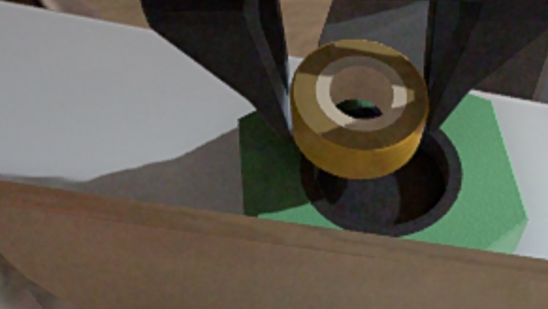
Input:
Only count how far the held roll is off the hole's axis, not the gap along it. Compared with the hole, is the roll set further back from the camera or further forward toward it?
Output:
Further back

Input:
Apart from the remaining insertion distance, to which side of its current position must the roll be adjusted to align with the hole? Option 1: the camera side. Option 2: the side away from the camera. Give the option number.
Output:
1

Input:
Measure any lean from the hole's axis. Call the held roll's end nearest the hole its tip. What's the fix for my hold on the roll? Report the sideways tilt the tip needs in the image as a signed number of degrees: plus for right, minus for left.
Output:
4.1°

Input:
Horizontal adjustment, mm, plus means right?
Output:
9.2 mm

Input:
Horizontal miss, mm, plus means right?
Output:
-9.2 mm

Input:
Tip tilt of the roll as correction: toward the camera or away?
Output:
As correction, the tip should be tilted 6.8° toward the camera.
